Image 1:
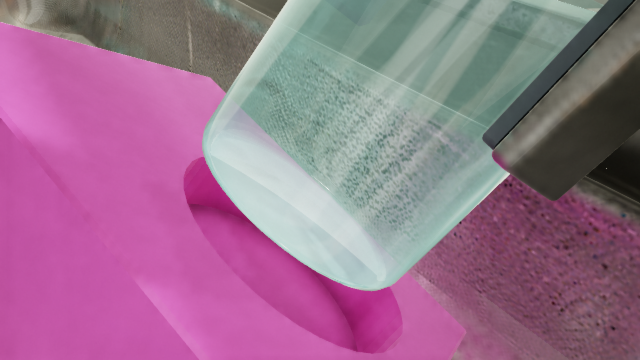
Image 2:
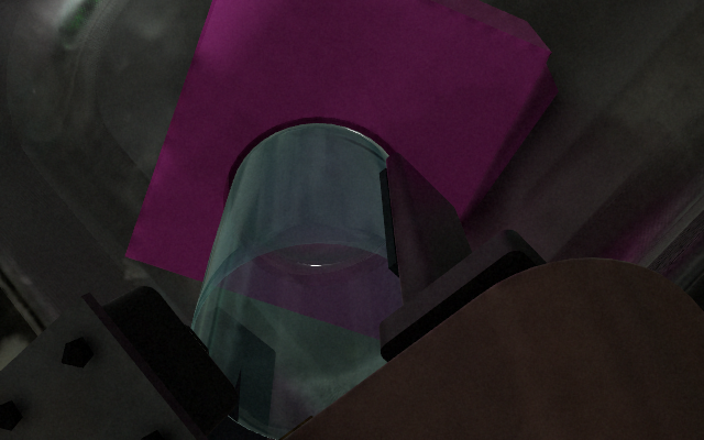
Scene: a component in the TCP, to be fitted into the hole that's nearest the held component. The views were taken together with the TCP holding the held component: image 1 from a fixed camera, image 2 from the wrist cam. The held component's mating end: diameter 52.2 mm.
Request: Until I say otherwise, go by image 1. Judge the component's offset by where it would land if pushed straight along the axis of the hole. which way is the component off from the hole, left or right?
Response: left
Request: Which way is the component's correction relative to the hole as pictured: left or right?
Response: Right
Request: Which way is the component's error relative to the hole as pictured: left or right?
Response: Left
